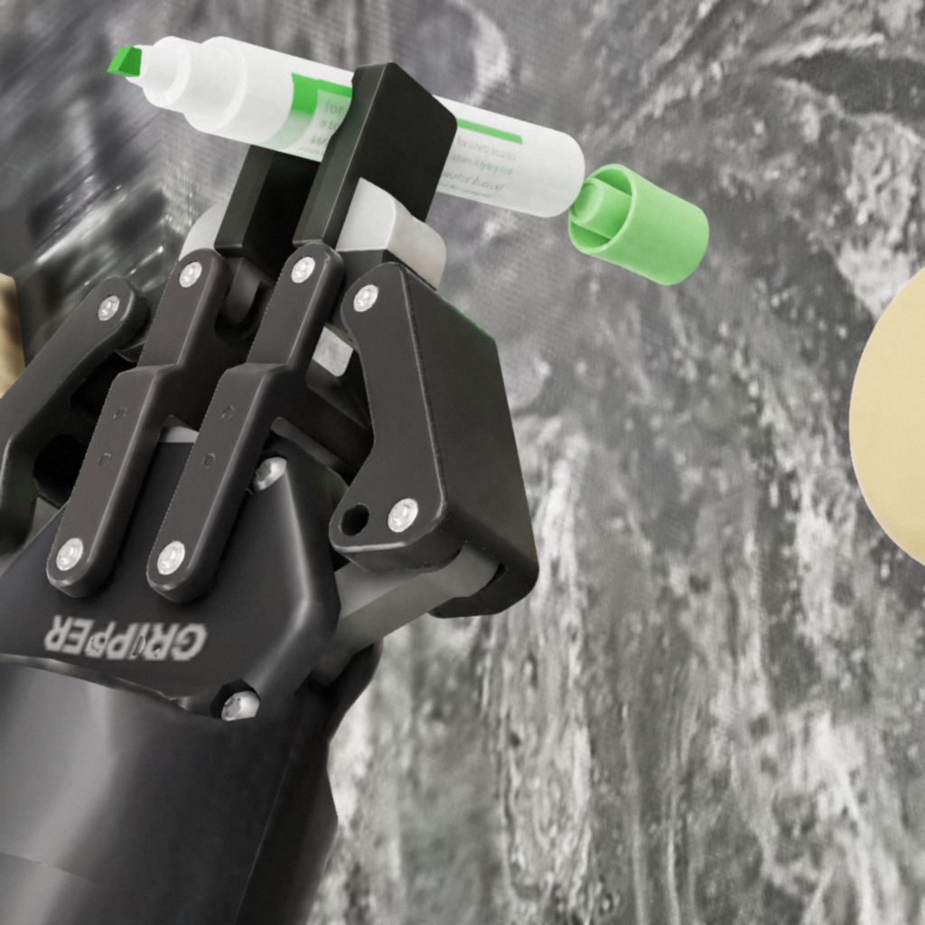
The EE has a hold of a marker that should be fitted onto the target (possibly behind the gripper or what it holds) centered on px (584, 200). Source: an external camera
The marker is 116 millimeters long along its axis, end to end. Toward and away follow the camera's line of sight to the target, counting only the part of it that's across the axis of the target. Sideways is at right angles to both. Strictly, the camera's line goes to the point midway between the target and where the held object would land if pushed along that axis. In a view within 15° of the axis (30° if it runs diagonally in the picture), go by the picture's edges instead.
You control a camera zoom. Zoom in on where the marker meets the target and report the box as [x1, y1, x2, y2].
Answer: [420, 70, 670, 320]
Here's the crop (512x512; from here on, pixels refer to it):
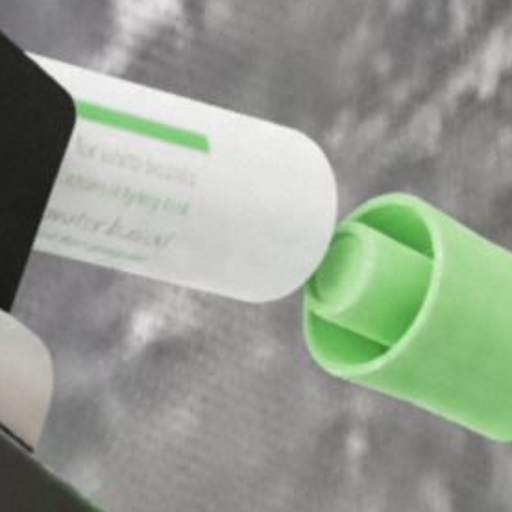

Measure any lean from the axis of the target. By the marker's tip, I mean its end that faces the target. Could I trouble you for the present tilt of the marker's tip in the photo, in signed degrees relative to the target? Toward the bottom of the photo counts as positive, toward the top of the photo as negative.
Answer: -7°

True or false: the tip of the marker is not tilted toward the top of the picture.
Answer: False

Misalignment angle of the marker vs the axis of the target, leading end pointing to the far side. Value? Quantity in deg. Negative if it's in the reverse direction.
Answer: 10

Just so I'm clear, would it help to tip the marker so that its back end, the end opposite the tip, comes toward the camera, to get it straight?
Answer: No

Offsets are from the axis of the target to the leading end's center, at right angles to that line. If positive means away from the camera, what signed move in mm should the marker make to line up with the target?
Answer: -6.7 mm

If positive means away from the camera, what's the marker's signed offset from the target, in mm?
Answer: +6.7 mm
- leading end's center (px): (272, 216)
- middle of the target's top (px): (335, 267)
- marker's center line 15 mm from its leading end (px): (170, 188)
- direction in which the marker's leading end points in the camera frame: [0.66, 0.10, 0.74]
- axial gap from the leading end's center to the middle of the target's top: 4.3 mm
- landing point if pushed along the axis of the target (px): (304, 231)
